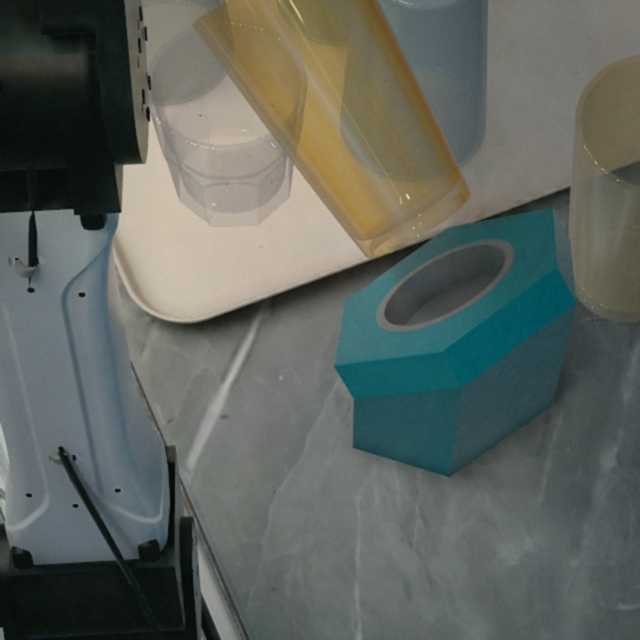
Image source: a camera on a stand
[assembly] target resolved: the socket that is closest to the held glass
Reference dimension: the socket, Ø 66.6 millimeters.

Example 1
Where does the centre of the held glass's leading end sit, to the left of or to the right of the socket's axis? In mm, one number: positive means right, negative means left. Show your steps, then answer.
Leading end at (419, 226), socket at (444, 284)
Gap along the axis ≈ 32.8 mm
Pushed straight in, it lands at (450, 281)
Its miss has a component of 6.8 px right
Scale that way ≈ 2.04 px/mm
Offset = 6.8 / 2.04 = 3.3 mm
Answer: 3.3
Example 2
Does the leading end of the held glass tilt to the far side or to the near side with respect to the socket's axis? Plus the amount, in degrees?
13° to the near side
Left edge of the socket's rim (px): (385, 317)
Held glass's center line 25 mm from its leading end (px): (392, 183)
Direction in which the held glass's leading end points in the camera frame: [0.53, 0.83, 0.16]
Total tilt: 13°
